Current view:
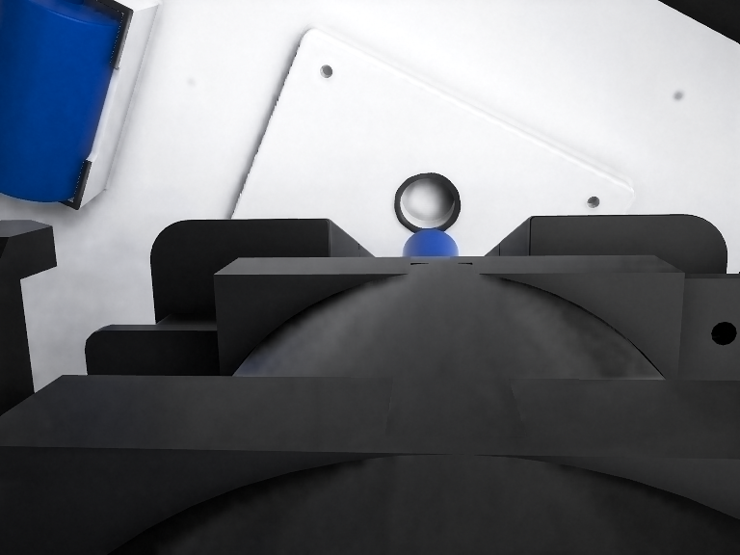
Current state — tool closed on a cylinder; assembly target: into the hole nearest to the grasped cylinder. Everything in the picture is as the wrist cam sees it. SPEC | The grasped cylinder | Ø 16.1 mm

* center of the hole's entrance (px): (427, 204)
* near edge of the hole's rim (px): (428, 178)
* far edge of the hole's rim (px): (425, 229)
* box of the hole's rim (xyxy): [400, 178, 454, 229]
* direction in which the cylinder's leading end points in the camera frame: [0.08, -0.45, 0.89]
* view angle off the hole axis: 21°
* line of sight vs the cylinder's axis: 25°
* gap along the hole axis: 25.9 mm
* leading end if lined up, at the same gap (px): (424, 237)
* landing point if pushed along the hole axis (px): (432, 220)
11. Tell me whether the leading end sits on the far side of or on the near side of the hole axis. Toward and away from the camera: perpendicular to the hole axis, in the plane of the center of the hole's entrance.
far side
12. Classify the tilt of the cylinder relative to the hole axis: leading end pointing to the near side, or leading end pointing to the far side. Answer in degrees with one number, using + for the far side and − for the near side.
0
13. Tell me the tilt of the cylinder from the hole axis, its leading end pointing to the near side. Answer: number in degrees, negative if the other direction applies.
0
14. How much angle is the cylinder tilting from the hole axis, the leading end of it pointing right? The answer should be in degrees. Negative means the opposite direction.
-1
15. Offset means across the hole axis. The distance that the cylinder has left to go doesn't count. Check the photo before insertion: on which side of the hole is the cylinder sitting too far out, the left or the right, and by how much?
The right, 1.9 mm
